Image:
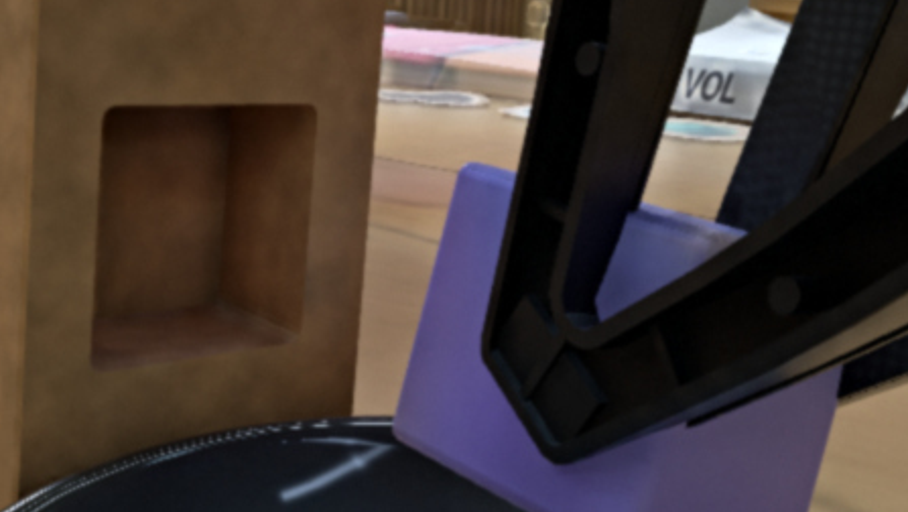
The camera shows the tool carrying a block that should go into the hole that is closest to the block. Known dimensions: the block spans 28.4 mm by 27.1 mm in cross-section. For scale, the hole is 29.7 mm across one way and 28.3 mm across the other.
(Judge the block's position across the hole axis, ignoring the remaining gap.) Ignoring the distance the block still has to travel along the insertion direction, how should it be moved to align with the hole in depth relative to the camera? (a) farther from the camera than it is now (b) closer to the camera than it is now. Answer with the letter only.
b

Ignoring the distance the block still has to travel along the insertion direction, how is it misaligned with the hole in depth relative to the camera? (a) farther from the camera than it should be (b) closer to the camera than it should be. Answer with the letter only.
a

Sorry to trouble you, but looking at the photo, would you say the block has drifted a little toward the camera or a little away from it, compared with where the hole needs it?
away

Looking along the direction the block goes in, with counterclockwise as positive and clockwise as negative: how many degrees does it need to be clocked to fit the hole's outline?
12°

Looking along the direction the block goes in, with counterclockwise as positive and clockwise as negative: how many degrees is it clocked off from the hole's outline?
-12°

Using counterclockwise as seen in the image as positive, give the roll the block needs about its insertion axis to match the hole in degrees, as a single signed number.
12
